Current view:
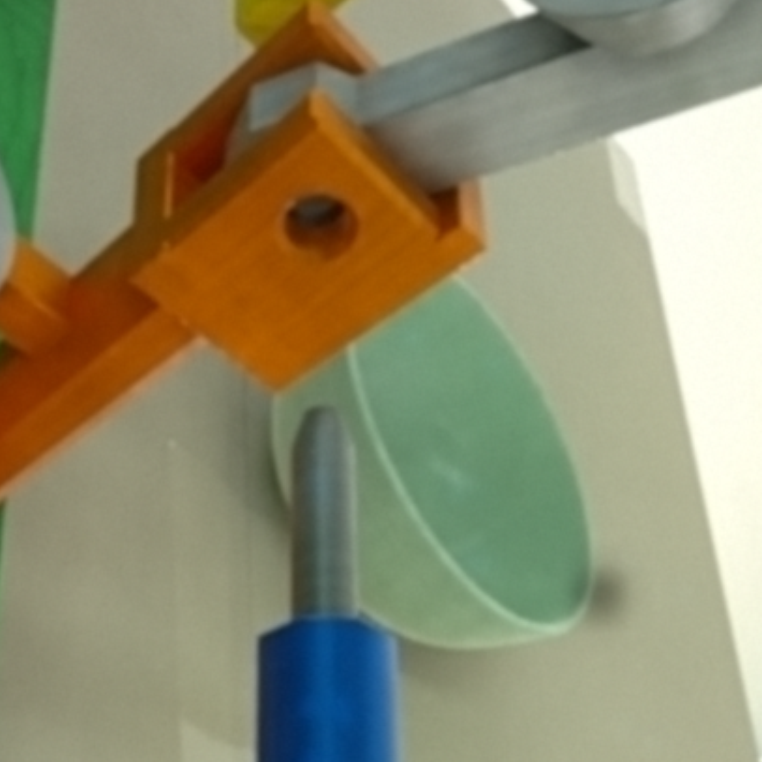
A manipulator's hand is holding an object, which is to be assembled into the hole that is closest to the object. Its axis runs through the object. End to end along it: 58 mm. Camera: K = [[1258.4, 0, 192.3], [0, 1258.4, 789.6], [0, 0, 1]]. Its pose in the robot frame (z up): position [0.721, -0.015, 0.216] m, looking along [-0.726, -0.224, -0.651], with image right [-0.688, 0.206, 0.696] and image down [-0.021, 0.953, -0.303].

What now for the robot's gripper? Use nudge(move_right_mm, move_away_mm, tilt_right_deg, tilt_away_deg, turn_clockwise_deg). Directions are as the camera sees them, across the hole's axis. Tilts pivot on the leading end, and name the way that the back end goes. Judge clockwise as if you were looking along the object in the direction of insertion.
nudge(-0.2, -5.3, 0, -6, 0)
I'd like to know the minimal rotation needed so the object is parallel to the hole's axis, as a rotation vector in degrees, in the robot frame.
[4, -1, -4]
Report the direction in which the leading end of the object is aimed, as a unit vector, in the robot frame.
[-0.24, -0.97, 0.09]
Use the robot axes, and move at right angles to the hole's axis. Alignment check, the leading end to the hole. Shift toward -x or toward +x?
+x
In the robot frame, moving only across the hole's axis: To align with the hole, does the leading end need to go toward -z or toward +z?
+z
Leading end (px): [321, 415]
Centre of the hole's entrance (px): [316, 227]
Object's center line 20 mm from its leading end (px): [323, 602]
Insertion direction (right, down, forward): [0.03, -0.90, 0.43]
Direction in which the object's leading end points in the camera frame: [0.02, -0.94, 0.33]
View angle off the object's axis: 54 degrees
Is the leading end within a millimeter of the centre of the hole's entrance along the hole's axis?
No
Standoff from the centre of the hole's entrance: 19 mm
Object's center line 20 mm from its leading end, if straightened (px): [324, 590]
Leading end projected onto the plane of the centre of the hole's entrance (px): [318, 271]
